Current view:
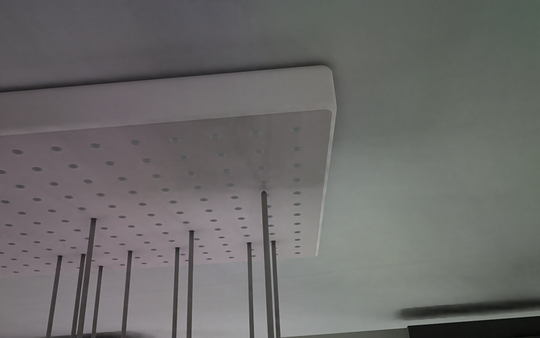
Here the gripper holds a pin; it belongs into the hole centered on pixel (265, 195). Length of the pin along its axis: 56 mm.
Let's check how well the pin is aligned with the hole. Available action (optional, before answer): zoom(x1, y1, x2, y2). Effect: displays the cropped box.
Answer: zoom(190, 160, 330, 300)
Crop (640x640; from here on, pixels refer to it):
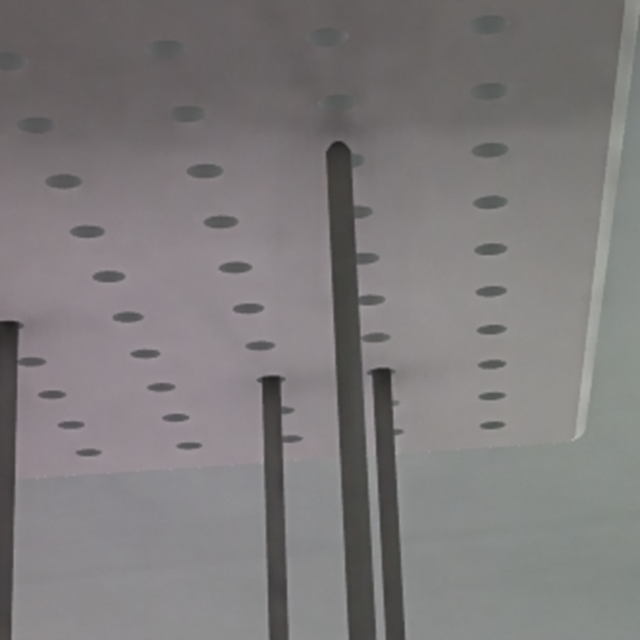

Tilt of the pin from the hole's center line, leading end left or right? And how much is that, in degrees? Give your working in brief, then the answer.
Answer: Leading end at [338, 143]
30 mm back along its center line: [360, 595]
If it were straight, that would be at [358, 597]
The difference has a component of 1.6 px right
At about 16.46 px/mm, that's 1.6 / 16.46 = 0.1 mm
Its back end leans asin(0.1 / 30) = 0° that way
So: 0°

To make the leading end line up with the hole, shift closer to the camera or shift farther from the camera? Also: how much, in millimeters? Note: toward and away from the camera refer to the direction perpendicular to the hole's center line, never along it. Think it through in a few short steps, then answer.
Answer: Leading end at [338, 143], hole at [346, 160]
Gap along the axis ≈ 0.9 mm
Pushed straight in, it lands at [337, 131]
Its miss has a component of 29.3 px closer to the camera
Scale that way ≈ 5.81 px/mm
Offset = 29.3 / 5.81 = 5.0 mm
So: farther, 5.0 mm

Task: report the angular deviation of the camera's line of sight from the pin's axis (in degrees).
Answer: 66°

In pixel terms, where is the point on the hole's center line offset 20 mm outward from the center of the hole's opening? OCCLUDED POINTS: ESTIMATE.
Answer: [360, 444]

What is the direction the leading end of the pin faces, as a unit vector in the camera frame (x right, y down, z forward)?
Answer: [-0.05, -0.89, 0.45]

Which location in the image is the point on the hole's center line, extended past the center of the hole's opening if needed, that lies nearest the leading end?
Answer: [347, 172]
